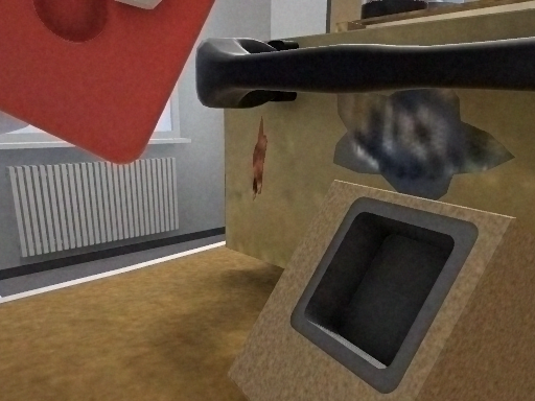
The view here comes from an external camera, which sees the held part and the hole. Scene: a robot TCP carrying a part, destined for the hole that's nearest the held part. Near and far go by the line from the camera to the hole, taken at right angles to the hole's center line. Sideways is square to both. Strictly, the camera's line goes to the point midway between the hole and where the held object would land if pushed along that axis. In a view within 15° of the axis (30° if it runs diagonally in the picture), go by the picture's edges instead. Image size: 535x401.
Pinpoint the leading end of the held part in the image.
(154,77)
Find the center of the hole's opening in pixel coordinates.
(370,281)
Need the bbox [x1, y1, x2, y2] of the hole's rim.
[301, 209, 459, 373]
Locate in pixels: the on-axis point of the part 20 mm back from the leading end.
(35,4)
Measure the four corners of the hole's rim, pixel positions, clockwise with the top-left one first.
(359,209), (459,237), (386,373), (301,315)
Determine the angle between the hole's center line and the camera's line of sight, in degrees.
43.7°
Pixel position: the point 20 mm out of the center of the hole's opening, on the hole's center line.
(322,251)
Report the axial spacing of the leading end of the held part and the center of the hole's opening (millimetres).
73.6 mm
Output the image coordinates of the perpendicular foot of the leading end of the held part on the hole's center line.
(124,127)
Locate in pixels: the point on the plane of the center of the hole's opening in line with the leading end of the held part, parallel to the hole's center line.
(390,248)
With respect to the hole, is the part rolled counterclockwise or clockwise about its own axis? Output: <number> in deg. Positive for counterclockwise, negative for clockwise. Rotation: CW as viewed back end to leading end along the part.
-1.7
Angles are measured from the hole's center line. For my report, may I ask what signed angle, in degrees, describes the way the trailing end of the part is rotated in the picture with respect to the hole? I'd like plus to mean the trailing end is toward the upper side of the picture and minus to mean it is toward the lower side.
-4.6°
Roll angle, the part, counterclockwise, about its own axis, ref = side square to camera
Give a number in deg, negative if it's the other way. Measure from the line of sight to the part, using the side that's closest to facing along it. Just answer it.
9.3
